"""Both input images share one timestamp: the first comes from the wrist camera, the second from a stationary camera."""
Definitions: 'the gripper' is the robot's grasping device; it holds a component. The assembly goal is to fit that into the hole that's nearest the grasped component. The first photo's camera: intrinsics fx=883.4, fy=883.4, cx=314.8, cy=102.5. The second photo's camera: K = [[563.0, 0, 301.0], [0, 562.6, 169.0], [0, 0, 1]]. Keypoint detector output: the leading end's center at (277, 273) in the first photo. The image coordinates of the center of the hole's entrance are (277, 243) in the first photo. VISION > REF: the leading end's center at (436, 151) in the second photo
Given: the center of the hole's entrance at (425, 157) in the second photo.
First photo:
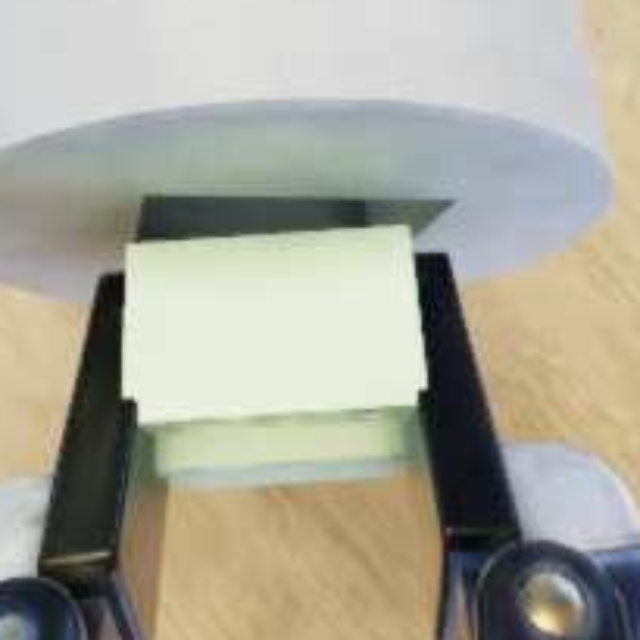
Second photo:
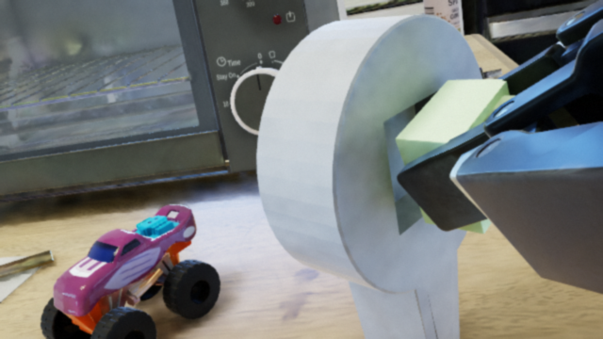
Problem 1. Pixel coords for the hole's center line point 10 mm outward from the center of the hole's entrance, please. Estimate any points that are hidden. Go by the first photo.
(280, 318)
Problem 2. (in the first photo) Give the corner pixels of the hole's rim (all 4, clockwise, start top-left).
(143, 194), (458, 200), (371, 277), (129, 277)
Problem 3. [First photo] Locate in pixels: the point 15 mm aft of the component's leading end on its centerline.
(282, 395)
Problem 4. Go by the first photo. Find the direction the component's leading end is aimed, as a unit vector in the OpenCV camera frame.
[-0.06, -0.89, 0.45]
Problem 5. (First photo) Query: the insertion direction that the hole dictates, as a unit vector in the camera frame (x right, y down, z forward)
[-0.06, -0.91, 0.42]
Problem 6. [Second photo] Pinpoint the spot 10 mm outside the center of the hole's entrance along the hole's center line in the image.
(454, 161)
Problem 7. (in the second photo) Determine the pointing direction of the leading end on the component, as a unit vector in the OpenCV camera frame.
[-0.71, -0.09, 0.70]
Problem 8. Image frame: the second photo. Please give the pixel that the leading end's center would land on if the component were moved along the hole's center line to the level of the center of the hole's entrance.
(422, 149)
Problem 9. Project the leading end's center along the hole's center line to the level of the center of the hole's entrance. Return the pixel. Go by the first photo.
(275, 236)
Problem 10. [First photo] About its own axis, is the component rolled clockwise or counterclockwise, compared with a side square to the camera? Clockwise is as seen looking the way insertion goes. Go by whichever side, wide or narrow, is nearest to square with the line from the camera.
counterclockwise
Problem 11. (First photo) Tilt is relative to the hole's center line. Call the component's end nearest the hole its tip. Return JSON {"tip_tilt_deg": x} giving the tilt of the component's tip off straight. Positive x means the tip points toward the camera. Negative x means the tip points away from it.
{"tip_tilt_deg": -2.0}
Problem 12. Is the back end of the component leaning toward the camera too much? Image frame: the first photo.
Yes
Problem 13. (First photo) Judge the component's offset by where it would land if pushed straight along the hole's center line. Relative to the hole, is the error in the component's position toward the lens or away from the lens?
Toward the lens
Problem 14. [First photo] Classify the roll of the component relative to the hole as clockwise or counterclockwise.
counterclockwise
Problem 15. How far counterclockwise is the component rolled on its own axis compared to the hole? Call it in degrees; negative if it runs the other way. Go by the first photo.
14.5
